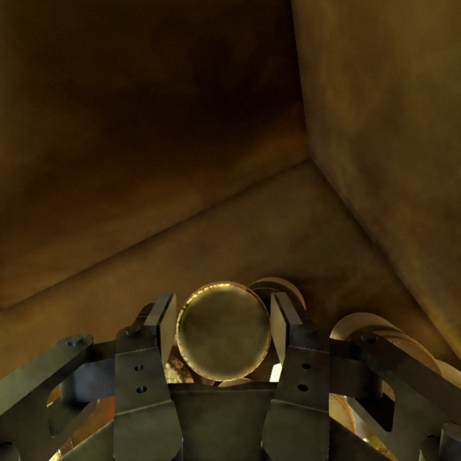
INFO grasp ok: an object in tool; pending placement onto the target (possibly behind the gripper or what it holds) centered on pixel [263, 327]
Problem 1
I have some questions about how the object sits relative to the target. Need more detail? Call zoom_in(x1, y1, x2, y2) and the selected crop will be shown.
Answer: zoom_in(100, 220, 340, 460)
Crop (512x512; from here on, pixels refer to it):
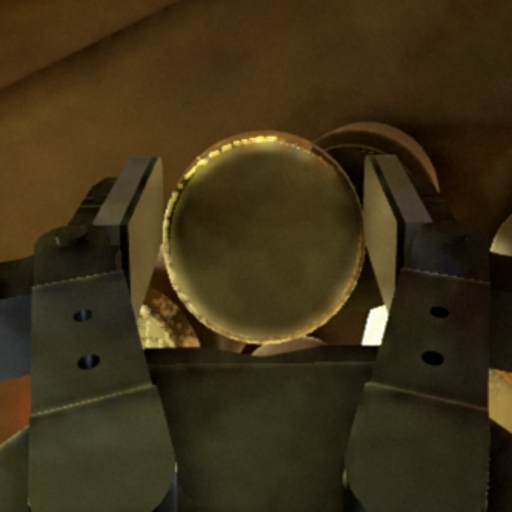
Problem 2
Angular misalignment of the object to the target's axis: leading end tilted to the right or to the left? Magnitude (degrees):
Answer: 13.5° left
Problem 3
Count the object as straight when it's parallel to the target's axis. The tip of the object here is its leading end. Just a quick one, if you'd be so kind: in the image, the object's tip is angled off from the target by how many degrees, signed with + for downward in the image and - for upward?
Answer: +3.4°
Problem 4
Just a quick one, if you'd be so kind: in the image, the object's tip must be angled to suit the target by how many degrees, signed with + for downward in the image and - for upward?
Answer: -3.4°
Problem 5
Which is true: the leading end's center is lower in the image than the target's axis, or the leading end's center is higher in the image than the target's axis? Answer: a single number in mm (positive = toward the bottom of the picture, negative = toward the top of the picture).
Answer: -1.8
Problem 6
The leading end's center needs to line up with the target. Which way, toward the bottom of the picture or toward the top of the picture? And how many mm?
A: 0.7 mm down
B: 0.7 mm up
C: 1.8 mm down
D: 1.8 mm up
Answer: C
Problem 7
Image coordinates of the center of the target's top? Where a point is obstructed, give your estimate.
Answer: x=348, y=229
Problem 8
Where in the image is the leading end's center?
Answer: x=264, y=230
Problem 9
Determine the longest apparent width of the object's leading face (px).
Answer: 205
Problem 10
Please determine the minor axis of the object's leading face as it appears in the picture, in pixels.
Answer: 197
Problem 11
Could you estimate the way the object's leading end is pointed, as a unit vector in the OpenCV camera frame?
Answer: [-0.01, 0.16, 0.99]
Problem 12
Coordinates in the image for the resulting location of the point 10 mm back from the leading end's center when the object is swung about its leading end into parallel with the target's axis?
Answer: x=254, y=239
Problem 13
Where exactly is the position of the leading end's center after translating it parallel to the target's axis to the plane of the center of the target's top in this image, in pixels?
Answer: x=276, y=219
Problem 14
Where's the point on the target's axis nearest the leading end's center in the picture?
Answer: x=341, y=241
